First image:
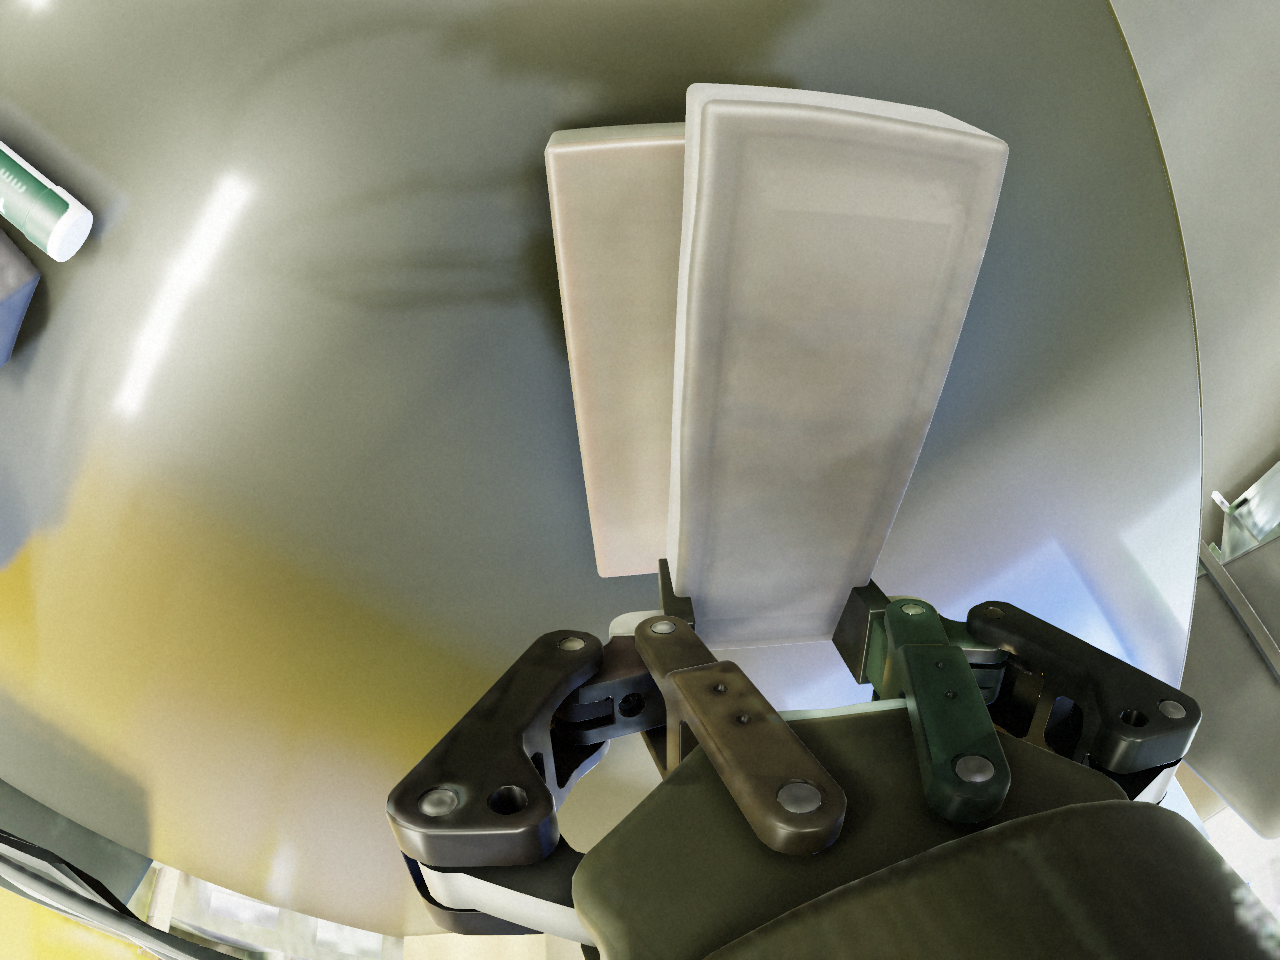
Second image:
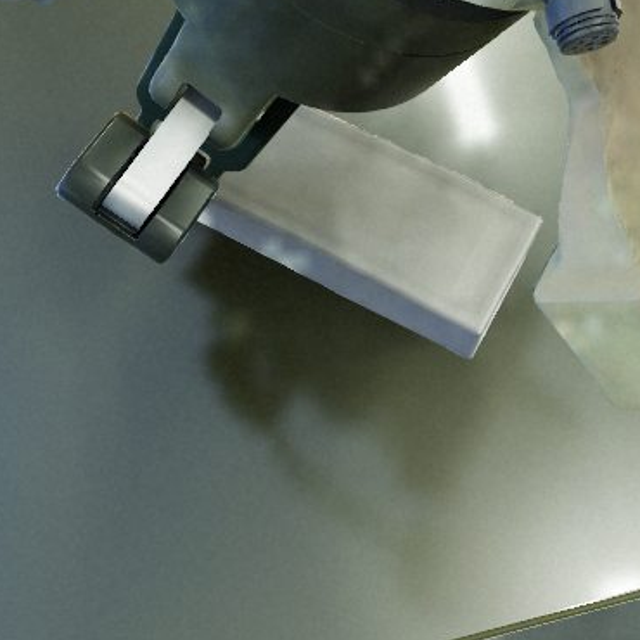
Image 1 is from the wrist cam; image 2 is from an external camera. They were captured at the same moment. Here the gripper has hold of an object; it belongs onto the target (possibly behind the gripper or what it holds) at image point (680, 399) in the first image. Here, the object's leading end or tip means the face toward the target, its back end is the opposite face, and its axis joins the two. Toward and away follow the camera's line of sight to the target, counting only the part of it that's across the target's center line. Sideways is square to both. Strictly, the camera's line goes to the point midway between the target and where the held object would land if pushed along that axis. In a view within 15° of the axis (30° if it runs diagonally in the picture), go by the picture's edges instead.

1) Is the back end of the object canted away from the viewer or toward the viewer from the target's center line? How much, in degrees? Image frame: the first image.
away, 2 degrees

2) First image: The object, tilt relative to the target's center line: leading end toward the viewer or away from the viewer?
toward

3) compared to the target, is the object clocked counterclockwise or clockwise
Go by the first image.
clockwise

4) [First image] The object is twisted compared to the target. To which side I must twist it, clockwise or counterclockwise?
Counterclockwise

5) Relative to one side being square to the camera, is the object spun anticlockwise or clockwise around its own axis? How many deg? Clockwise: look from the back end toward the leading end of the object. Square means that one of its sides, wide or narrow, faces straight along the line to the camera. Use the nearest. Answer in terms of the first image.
clockwise, 25 degrees

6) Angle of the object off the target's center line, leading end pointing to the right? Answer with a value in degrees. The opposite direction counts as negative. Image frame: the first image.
4

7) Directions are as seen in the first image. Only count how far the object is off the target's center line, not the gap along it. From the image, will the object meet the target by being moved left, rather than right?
Yes

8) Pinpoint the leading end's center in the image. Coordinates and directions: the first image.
(780, 390)

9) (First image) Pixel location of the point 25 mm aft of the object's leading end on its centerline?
(807, 465)

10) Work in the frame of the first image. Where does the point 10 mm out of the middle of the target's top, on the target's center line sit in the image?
(686, 422)

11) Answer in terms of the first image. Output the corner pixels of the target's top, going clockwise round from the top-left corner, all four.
(541, 146), (799, 135), (764, 564), (598, 580)

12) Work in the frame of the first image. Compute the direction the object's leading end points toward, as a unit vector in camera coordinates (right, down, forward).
[-0.04, -0.68, 0.73]

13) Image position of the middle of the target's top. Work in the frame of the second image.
(345, 184)

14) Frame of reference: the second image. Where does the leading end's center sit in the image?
(338, 224)

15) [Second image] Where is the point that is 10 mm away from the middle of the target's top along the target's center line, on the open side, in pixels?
(346, 171)

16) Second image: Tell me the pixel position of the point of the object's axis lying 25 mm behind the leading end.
(336, 188)

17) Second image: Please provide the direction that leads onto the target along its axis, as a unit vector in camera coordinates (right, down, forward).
[-0.09, 0.31, 0.95]

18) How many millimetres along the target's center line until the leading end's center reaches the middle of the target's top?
11.4 mm

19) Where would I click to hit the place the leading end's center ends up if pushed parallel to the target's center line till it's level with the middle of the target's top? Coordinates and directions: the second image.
(338, 237)

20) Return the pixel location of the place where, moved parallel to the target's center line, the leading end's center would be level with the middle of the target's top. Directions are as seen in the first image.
(767, 365)
